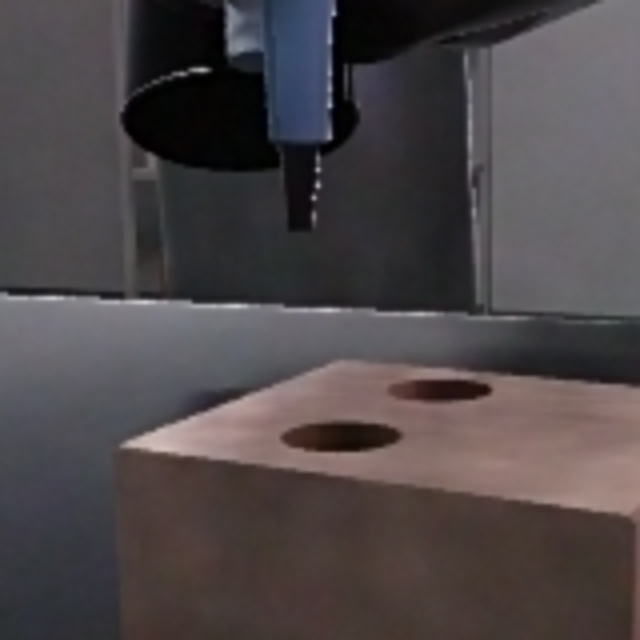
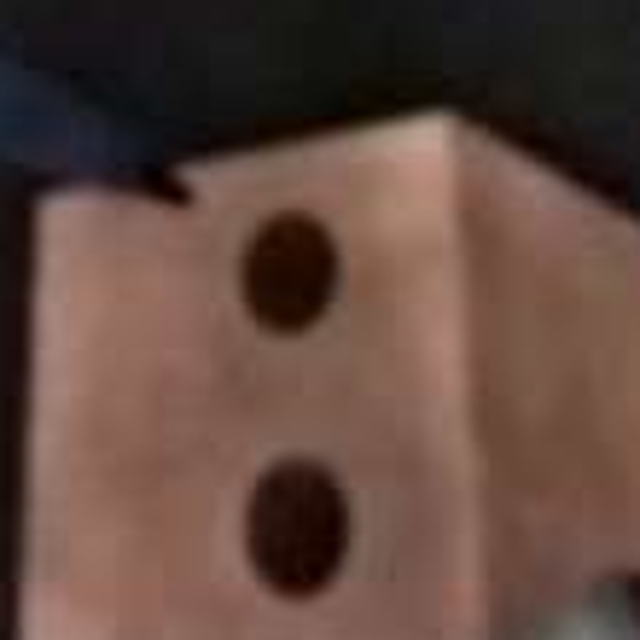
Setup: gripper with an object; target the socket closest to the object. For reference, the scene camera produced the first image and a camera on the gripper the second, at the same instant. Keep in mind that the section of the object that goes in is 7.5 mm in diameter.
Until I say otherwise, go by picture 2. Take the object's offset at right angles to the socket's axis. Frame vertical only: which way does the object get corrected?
Toward the bottom
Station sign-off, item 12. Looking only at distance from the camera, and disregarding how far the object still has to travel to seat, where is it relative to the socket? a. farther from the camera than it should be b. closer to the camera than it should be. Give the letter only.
b
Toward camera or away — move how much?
4 mm away from the camera.
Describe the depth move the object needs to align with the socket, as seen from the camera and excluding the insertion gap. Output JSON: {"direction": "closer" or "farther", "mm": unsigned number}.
{"direction": "farther", "mm": 4}
